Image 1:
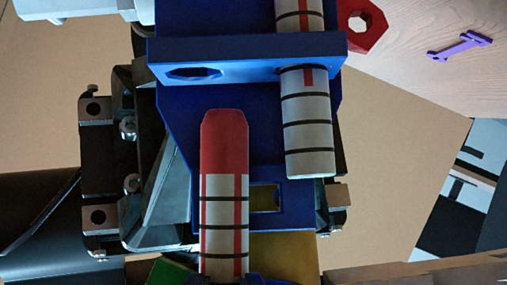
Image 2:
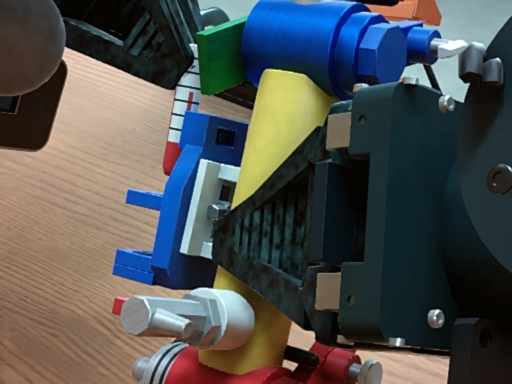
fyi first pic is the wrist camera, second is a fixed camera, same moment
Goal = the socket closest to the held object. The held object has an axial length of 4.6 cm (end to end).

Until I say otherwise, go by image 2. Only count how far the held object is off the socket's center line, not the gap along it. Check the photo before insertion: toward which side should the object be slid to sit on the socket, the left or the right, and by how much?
The left, 3.8 mm

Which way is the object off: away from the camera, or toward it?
away

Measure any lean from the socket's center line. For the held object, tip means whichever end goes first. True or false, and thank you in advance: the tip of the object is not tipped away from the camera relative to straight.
False
